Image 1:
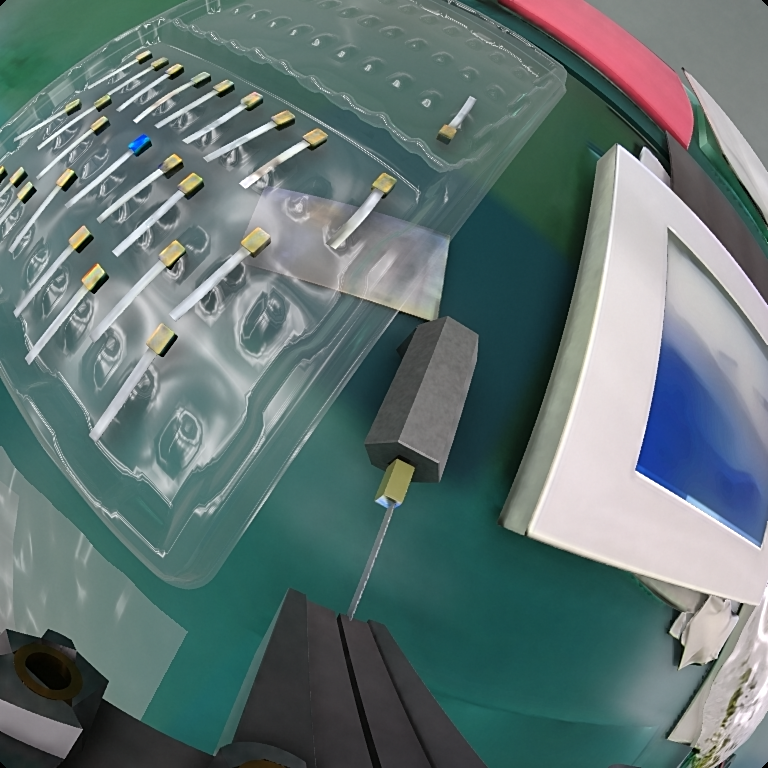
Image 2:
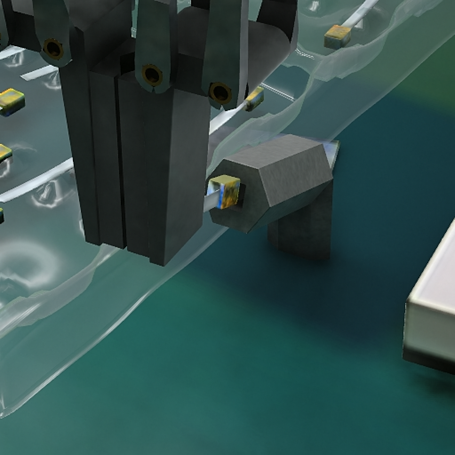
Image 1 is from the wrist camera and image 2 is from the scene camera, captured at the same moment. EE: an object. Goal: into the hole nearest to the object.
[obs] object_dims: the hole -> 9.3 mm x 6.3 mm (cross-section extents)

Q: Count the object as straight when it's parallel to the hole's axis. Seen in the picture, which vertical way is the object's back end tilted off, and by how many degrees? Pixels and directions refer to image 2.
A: Up, 2°

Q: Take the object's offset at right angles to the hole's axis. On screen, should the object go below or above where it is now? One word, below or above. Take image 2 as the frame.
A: below

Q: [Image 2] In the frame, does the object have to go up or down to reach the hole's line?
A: It has to go down in the frame.
